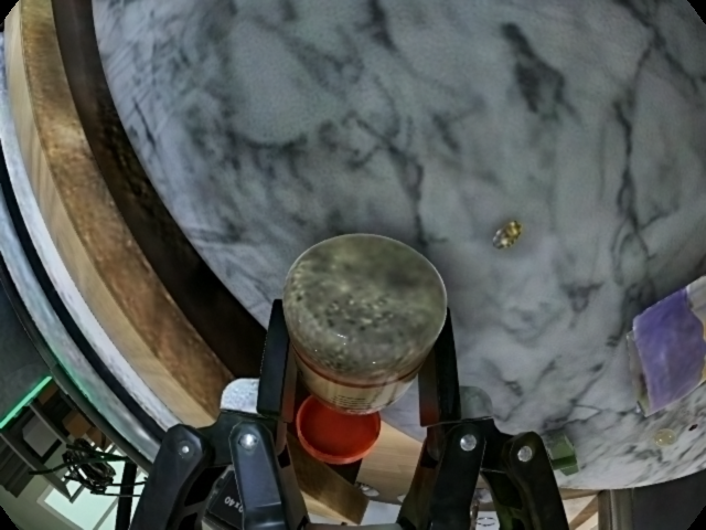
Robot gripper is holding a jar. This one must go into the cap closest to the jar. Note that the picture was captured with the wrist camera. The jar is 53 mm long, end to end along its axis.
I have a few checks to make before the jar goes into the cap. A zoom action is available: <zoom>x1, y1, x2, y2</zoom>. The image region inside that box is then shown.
<zoom>160, 150, 540, 530</zoom>
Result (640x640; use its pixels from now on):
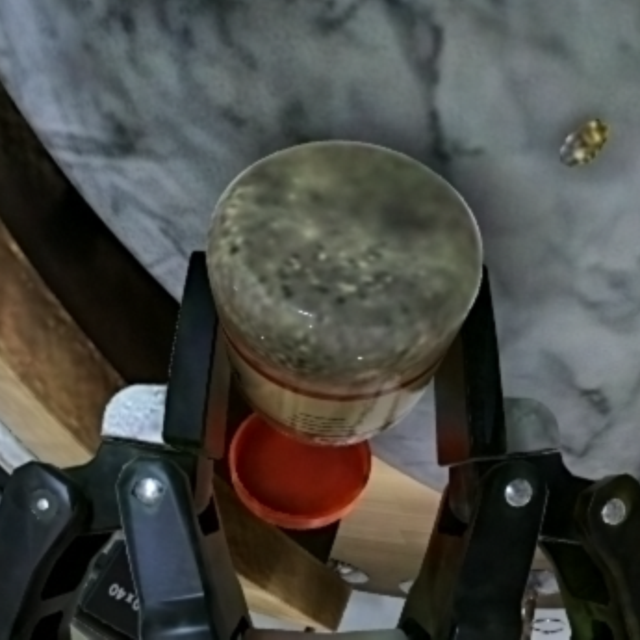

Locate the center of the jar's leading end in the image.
[327, 368]

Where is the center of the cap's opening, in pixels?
[300, 455]

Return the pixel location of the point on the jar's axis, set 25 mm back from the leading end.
[336, 314]

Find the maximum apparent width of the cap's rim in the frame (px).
134

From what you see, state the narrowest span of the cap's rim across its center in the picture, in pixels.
112

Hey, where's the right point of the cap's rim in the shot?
[367, 460]

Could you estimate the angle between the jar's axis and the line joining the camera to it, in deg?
26

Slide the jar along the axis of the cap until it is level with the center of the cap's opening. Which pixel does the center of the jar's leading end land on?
[318, 452]

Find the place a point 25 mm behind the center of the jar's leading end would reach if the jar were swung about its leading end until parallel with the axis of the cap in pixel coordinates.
[336, 294]

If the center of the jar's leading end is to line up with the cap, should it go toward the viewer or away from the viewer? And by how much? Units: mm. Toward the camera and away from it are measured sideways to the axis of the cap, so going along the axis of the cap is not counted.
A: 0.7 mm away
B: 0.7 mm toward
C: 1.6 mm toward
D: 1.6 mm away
C

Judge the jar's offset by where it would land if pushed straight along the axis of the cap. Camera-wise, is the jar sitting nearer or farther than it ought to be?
farther

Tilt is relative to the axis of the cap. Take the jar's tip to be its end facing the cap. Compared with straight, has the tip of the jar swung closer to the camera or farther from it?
farther

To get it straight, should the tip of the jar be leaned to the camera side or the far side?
Lean it 12° to the camera side.
